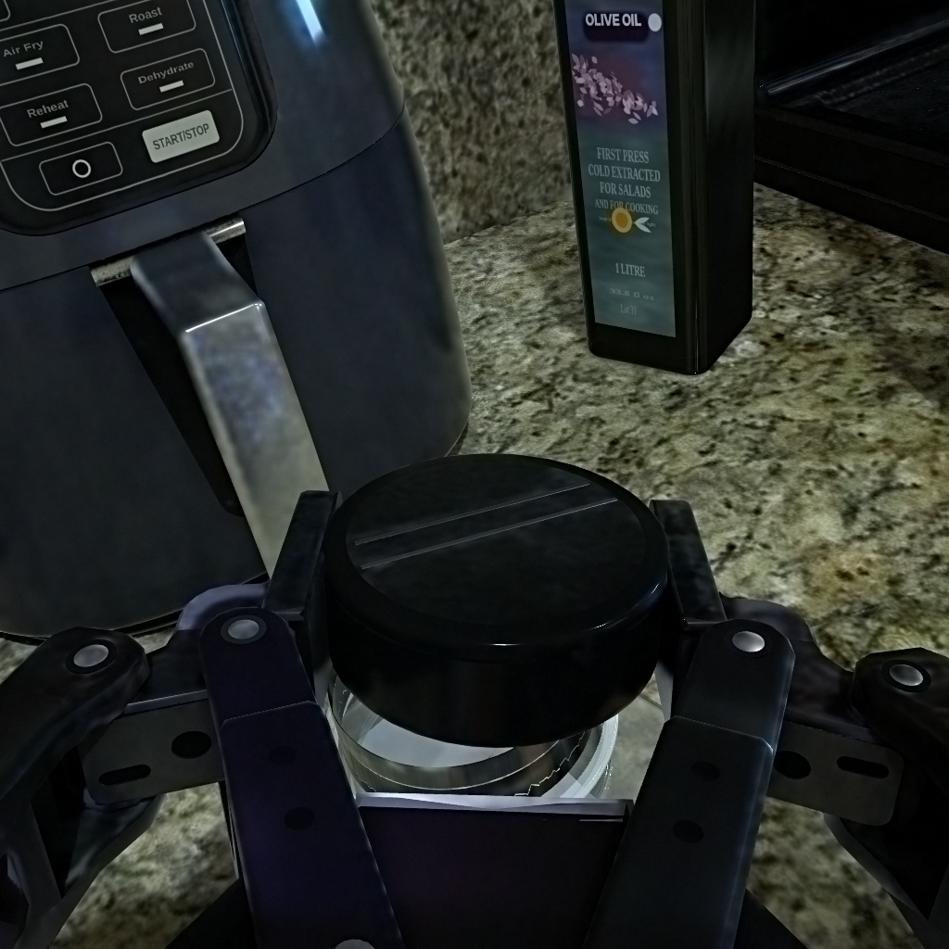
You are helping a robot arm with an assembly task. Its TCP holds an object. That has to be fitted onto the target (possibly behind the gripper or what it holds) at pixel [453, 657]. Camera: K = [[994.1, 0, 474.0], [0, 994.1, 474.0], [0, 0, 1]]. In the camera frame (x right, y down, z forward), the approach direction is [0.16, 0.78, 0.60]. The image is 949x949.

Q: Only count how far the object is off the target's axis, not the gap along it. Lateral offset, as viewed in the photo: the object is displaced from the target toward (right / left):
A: Right
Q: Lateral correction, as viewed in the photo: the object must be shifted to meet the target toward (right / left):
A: Left
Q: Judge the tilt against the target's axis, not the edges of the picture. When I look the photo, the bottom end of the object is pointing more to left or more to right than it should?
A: left
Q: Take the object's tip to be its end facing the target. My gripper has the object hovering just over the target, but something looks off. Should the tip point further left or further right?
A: Further right.
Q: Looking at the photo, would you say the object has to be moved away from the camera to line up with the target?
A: Yes
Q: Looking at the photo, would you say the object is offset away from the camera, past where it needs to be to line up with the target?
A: No
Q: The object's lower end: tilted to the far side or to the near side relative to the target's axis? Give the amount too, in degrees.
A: Near side, 6 degrees
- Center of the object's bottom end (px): (493, 630)
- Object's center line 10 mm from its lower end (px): (494, 581)
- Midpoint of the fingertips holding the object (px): (494, 528)
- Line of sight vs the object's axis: 52 degrees
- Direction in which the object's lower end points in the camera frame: [-0.01, 0.87, 0.49]
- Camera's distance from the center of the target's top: 17.9 cm
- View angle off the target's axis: 43 degrees
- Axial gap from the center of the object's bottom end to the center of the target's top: 10.3 mm
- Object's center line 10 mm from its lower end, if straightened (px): (483, 587)
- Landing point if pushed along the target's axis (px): (501, 670)
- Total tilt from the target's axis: 13 degrees
